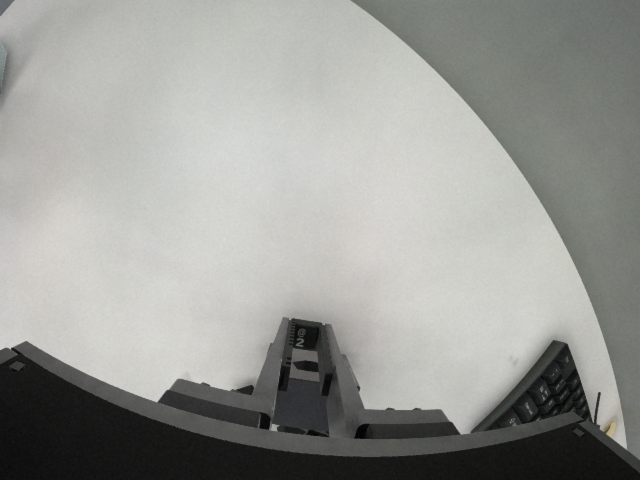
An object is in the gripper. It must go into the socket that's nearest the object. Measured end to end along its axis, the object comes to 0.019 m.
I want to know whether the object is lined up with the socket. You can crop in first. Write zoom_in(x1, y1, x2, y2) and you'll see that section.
zoom_in(250, 290, 350, 390)
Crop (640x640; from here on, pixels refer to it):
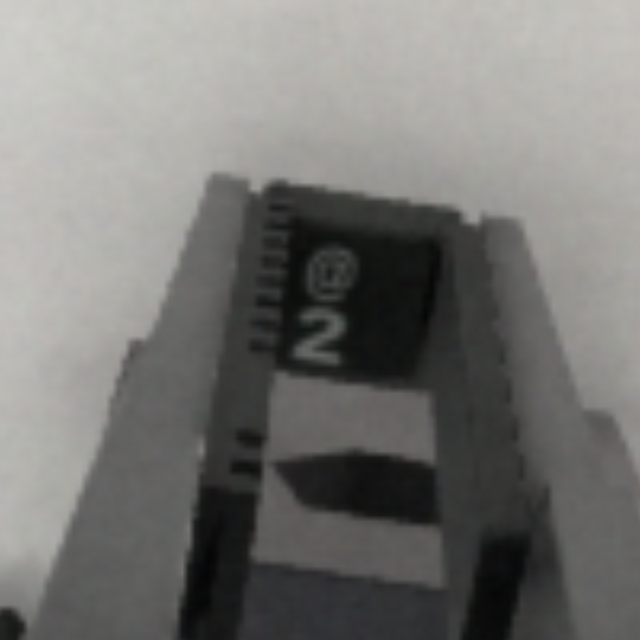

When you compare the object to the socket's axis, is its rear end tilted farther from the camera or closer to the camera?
Closer

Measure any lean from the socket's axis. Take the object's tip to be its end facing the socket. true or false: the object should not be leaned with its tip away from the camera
true

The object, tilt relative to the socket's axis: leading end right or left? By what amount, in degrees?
0°

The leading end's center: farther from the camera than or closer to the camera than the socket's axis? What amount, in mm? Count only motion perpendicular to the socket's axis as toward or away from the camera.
Closer, 8 mm

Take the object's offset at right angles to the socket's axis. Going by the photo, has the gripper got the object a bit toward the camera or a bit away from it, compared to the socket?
A bit toward the camera, 8 mm.
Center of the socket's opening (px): (390, 486)
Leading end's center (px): (333, 386)
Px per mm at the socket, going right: 10.4
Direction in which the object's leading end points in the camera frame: [-0.17, 0.99, 0.02]
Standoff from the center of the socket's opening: 12 mm
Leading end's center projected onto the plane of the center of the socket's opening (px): (312, 502)
